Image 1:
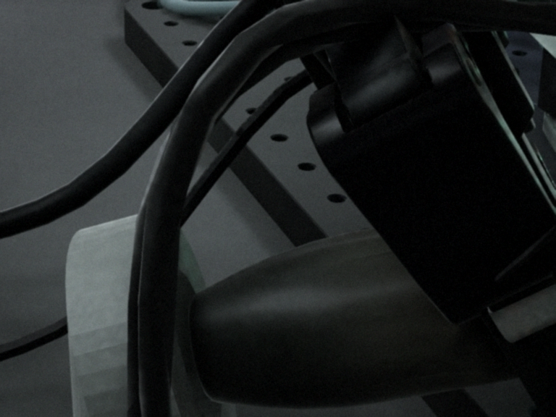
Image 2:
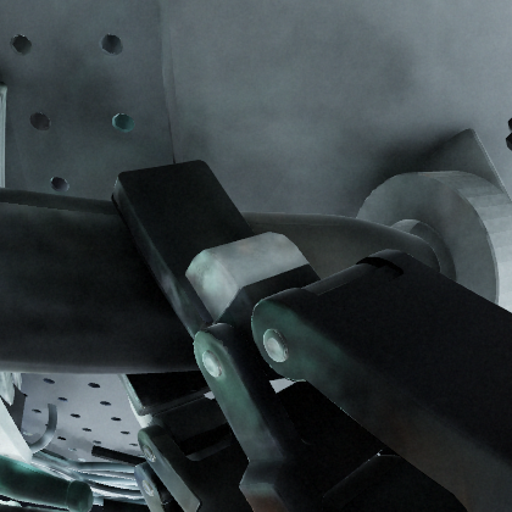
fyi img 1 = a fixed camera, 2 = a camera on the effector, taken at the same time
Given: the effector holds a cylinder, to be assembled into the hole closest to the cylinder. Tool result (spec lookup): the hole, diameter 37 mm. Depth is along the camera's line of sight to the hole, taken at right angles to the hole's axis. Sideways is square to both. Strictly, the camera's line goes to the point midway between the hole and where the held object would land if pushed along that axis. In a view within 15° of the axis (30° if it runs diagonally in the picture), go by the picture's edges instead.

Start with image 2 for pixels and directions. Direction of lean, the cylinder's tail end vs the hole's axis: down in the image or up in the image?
up
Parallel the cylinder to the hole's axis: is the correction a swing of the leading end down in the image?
no
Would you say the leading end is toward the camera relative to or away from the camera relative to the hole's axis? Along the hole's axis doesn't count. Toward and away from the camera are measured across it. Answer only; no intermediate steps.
toward
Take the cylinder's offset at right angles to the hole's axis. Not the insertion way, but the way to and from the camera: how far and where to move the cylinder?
2.6 mm farther from the camera
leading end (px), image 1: (200, 348)
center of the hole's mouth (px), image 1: (197, 347)
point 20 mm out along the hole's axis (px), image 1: (280, 326)
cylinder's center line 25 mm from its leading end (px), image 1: (306, 328)
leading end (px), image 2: (414, 275)
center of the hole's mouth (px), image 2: (411, 277)
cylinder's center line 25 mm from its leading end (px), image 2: (349, 281)
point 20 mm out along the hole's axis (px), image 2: (362, 286)
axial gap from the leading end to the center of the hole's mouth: 1.2 mm
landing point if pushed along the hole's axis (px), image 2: (417, 274)
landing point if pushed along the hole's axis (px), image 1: (195, 349)
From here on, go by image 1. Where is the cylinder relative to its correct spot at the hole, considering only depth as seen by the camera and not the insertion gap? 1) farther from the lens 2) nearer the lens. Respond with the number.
2
